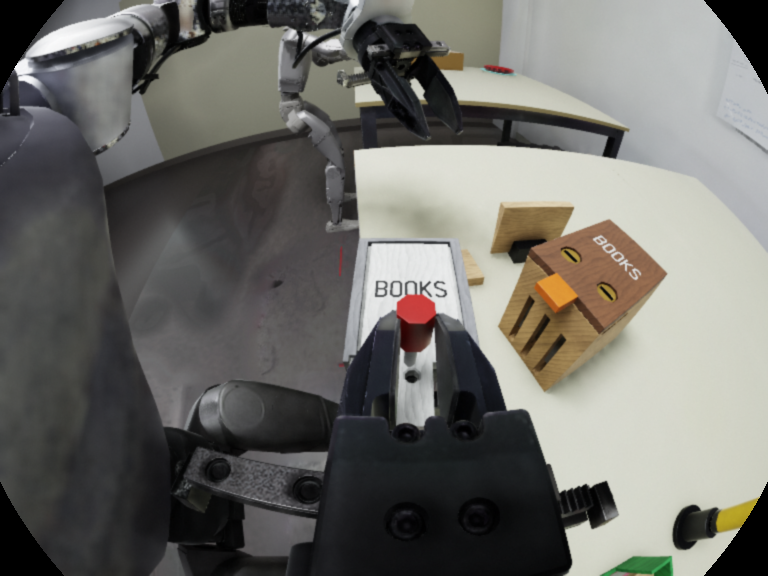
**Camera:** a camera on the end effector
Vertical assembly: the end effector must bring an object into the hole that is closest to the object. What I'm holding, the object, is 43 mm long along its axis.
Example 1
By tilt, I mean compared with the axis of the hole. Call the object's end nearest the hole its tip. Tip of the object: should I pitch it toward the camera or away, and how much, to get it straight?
Away, 4°
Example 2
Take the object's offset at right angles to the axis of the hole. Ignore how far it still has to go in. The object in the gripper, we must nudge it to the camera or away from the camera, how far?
To the camera, 3 mm.
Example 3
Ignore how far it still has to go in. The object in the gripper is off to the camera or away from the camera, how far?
Away from the camera, 3 mm.
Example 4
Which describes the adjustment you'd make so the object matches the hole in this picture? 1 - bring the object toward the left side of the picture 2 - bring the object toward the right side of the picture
2
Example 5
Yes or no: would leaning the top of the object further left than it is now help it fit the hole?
yes
